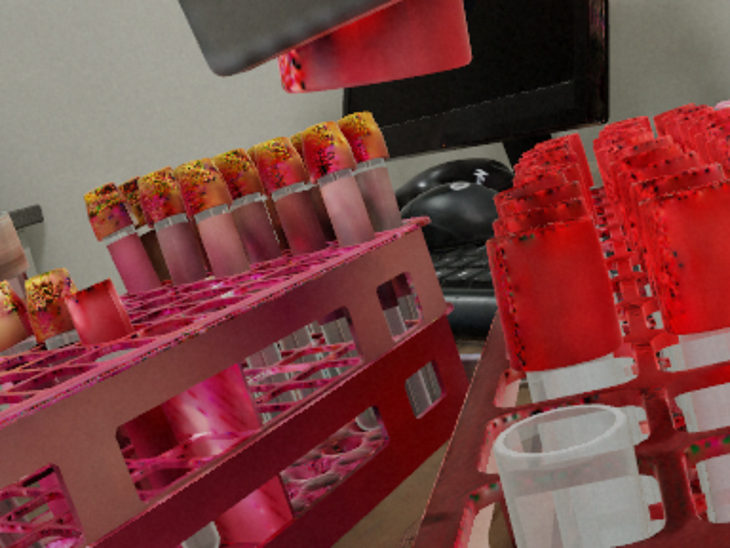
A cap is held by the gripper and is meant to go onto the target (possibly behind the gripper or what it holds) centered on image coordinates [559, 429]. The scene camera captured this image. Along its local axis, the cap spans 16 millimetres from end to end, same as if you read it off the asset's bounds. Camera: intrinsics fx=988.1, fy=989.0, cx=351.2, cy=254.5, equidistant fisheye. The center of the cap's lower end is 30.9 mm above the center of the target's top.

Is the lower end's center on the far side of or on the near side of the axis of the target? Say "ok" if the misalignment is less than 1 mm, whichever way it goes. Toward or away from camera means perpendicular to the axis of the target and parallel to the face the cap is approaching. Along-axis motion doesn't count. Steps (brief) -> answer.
Lower end at (377, 77), target at (559, 429)
Gap along the axis ≈ 30.9 mm
Pushed straight on, it lands at (475, 457)
Its miss has a component of 8.0 px to the near side
Scale that way ≈ 4.18 px/mm
Offset = 8.0 / 4.18 = 1.9 mm
Answer: near side
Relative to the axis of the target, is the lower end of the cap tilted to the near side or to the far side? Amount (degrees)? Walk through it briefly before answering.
If it were straight, the cap would be seen about 93° from end-on
It's seen about 87° from end-on
Its top leans 93 - 87 = 6° to the near side, so its lower end points to the far side
Answer: 6° to the far side
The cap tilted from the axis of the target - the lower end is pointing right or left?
left
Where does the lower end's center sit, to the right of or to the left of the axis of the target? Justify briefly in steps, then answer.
Lower end at (377, 77), target at (559, 429)
Gap along the axis ≈ 30.9 mm
Pushed straight on, it lands at (475, 457)
Its miss has a component of 88.1 px left
Scale that way ≈ 12.37 px/mm
Offset = 88.1 / 12.37 = 7.1 mm
Answer: left
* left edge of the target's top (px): (491, 445)
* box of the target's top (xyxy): [491, 403, 627, 458]
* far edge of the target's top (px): (551, 408)
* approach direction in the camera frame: [0.26, 0.96, 0.12]
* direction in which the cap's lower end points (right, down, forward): [0.17, 0.96, 0.23]
